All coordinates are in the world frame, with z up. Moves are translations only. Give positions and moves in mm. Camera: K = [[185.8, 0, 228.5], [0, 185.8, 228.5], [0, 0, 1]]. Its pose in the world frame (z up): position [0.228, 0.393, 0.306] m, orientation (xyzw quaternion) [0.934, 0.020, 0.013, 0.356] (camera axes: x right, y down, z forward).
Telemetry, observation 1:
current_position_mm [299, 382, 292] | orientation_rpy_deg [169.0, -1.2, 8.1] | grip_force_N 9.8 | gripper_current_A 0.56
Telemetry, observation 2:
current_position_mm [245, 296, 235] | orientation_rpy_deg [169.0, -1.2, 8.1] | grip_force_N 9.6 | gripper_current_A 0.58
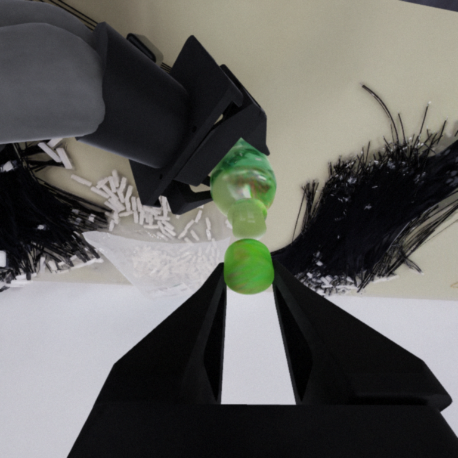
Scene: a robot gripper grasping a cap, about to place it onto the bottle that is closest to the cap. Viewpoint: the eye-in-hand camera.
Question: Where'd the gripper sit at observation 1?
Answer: [299, 382, 292]
